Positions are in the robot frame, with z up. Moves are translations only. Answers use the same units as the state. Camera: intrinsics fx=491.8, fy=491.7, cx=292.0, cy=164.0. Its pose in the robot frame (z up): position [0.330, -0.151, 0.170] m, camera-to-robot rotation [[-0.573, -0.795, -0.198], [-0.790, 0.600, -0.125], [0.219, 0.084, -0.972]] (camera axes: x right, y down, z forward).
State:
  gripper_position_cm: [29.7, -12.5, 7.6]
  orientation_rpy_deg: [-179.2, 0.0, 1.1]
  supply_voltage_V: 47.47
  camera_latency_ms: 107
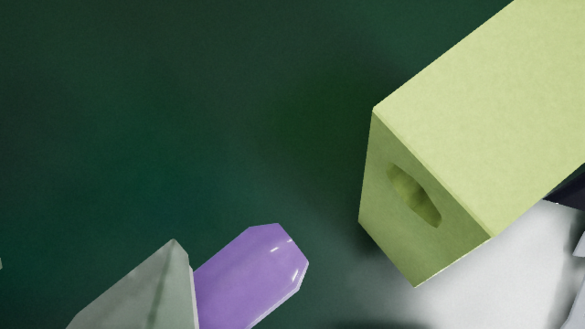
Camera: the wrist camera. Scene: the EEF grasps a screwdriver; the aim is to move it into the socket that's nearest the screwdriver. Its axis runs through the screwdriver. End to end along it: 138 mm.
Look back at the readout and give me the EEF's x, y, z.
[29.7, -12.5, 7.6]

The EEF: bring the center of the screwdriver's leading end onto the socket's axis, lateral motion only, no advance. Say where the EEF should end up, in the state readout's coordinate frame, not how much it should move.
[28.9, -12.5, 7.7]
